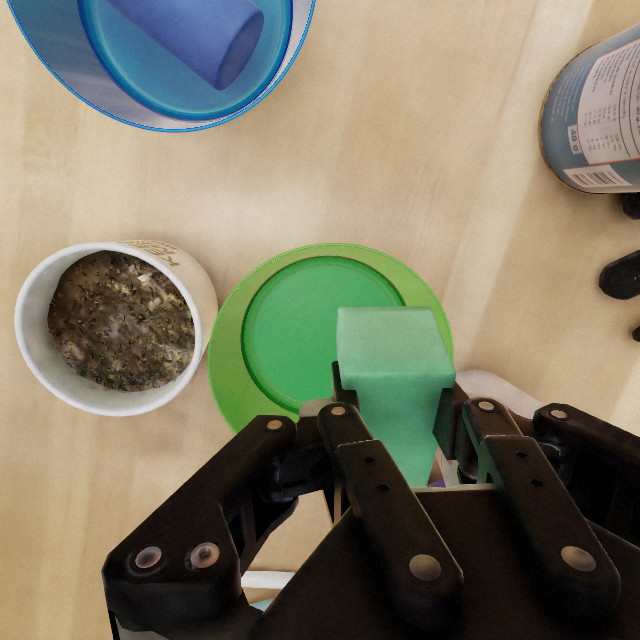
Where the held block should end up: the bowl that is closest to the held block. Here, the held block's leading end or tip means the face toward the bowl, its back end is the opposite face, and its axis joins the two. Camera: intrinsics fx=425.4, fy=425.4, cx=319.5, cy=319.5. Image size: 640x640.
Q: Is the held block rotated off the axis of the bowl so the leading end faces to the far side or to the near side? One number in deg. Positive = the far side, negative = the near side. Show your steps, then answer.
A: Leading end at (376, 373)
30 mm back along its center line: (386, 427)
If it were straight, that would be at (390, 404)
The difference has a component of 23.4 px to the far side
At about 2.32 px/mm, that's 23.4 / 2.32 = 10.1 mm
Its back end leans asin(10.1 / 30) = 20° that way, so its leading end points to the near side
Answer: -20
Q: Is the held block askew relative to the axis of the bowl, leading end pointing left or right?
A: Right
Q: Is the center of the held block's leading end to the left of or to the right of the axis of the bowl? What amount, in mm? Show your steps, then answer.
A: Leading end at (376, 373), bowl at (332, 367)
Gap along the axis ≈ 16.0 mm
Pushed straight in, it lands at (371, 360)
Its miss has a component of 39.3 px right
Scale that way ≈ 2.08 px/mm
Offset = 39.3 / 2.08 = 18.9 mm
Answer: Right, 18.9 mm
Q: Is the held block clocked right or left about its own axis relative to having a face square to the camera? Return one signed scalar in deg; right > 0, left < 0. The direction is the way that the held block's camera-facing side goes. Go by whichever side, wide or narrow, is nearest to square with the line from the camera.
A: 12
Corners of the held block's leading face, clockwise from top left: (337, 305), (431, 304), (407, 427), (333, 428)
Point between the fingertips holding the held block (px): (383, 380)
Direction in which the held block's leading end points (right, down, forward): [-0.02, -0.60, 0.80]
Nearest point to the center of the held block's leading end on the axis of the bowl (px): (334, 381)
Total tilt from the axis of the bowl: 21 degrees
